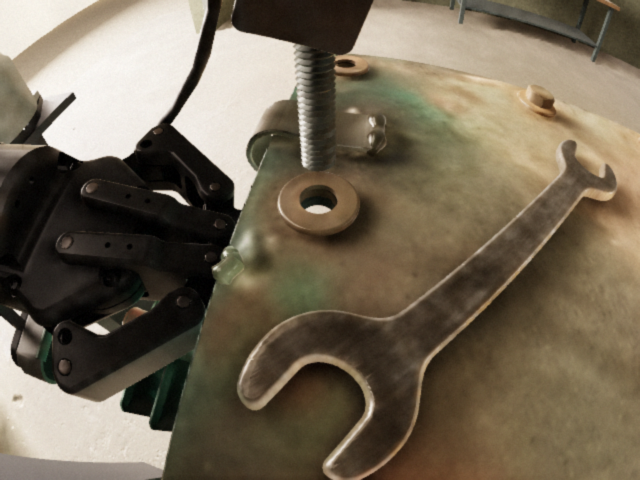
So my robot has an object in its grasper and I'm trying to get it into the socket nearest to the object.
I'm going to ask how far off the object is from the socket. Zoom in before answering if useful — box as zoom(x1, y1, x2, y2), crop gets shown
zoom(210, 0, 470, 260)
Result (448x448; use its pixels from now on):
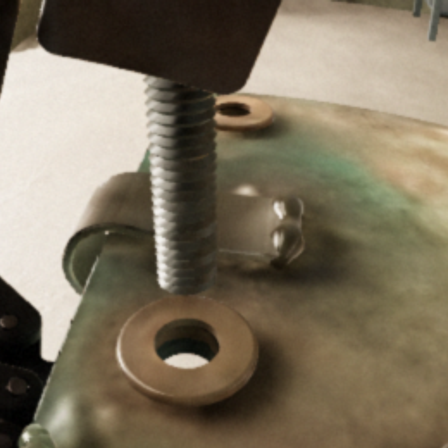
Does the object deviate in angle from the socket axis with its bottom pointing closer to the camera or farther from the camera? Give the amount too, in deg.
Closer, 5°
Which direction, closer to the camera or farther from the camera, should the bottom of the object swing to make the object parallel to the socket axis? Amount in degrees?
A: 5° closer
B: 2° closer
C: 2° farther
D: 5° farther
D
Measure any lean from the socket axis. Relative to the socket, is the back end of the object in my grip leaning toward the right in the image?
No
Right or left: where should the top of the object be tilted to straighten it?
right
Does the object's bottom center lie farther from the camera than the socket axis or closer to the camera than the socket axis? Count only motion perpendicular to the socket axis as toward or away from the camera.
Farther
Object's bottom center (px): [187, 281]
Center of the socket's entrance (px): [187, 342]
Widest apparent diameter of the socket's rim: 67 px
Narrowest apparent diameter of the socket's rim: 50 px
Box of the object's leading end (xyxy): [158, 264, 216, 299]
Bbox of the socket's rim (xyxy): [153, 318, 220, 368]
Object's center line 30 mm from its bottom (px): [180, 95]
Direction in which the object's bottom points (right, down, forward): [0.03, 0.64, 0.77]
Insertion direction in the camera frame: [0.00, 0.57, 0.82]
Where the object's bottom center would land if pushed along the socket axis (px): [187, 330]
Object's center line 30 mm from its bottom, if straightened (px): [187, 102]
